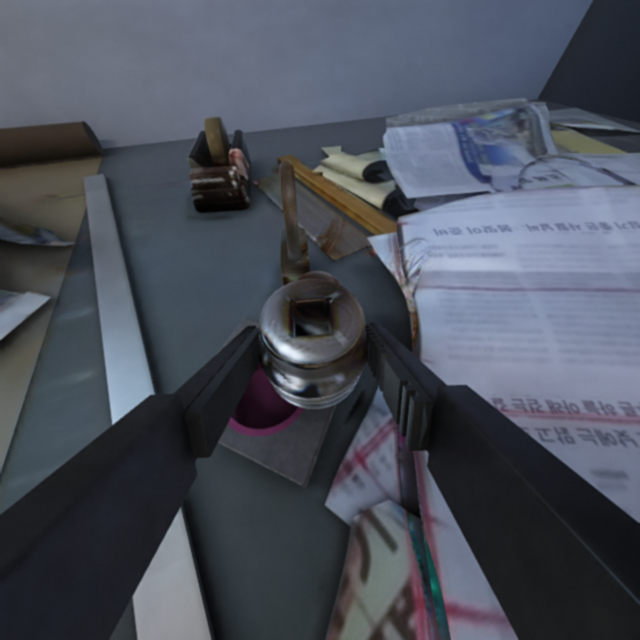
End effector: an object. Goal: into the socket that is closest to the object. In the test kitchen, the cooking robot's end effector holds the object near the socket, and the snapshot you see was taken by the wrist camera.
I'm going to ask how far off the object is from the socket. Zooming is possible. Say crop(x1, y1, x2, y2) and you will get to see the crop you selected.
crop(160, 220, 480, 540)
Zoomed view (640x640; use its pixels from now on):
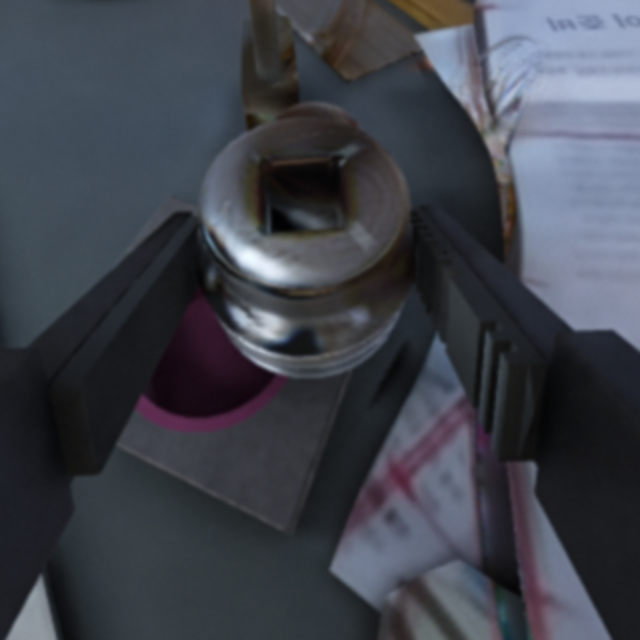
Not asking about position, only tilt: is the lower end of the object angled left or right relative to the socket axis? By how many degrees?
Right, 2°
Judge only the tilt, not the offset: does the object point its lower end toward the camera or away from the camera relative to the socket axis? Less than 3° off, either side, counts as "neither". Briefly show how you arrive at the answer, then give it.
Lower end at (308, 282)
30 mm back along its center line: (305, 217)
If it were straight, that would be at (307, 207)
The difference has a component of 9.3 px toward the camera
At about 4.68 px/mm, that's 9.3 / 4.68 = 2.0 mm
Its top leans asin(2.0 / 30) = 4° that way, so its lower end points away from the camera
=> Away
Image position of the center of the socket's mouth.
(210, 329)
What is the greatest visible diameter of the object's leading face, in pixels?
186 px
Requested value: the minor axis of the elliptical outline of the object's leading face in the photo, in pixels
175 px
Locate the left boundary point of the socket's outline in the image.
(125, 354)
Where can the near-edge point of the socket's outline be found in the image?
(225, 413)
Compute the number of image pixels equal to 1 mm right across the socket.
3.8
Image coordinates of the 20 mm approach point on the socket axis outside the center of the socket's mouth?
(194, 299)
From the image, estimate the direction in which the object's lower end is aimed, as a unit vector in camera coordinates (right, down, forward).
[0.00, 0.53, 0.85]
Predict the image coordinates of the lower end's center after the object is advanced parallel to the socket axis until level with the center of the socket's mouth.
(309, 323)
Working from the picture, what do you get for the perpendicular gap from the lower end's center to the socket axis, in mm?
27.3 mm
